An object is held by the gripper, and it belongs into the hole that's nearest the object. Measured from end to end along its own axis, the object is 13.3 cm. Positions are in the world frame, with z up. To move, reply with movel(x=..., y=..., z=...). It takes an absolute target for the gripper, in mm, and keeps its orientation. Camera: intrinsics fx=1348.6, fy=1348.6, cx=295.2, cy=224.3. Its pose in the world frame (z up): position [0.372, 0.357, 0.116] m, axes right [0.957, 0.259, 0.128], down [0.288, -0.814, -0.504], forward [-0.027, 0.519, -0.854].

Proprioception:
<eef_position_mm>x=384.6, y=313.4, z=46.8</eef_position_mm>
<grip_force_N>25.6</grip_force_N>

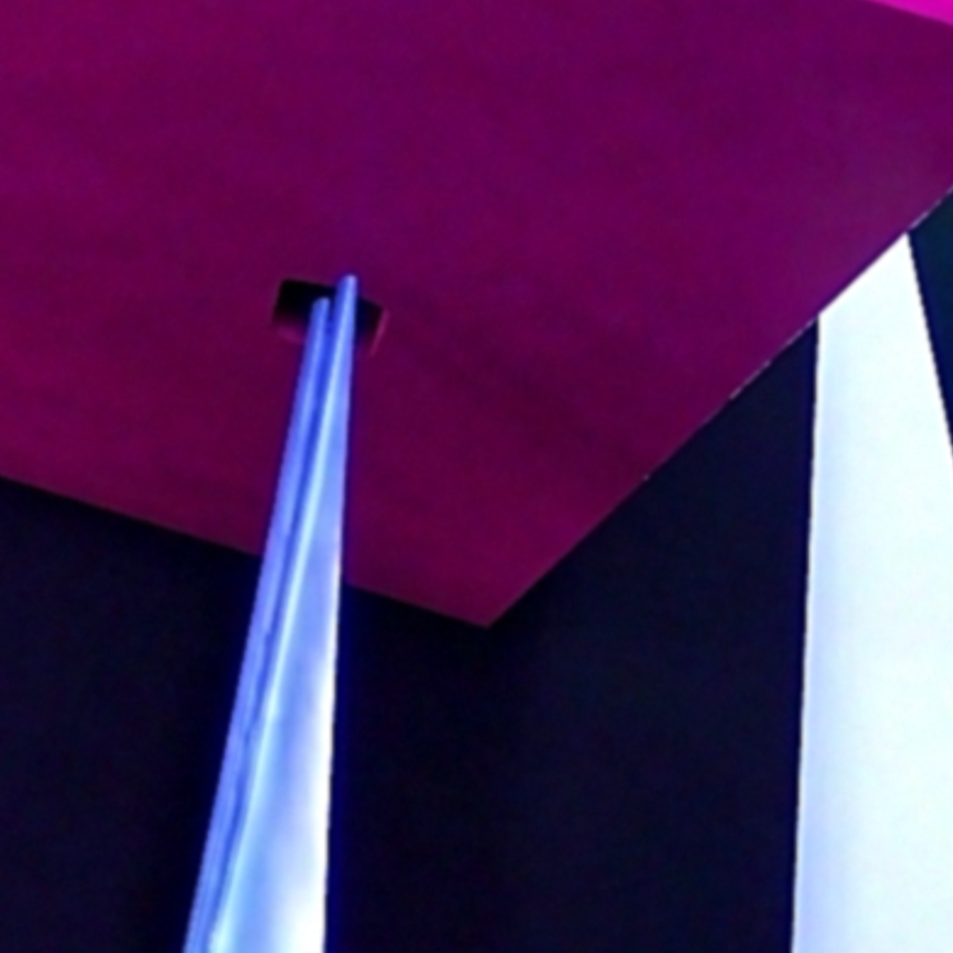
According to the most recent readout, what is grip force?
25.6 N
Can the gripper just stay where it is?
movel(x=384.6, y=313.4, z=46.8)
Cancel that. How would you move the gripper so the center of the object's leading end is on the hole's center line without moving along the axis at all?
movel(x=384.7, y=313.4, z=41.3)
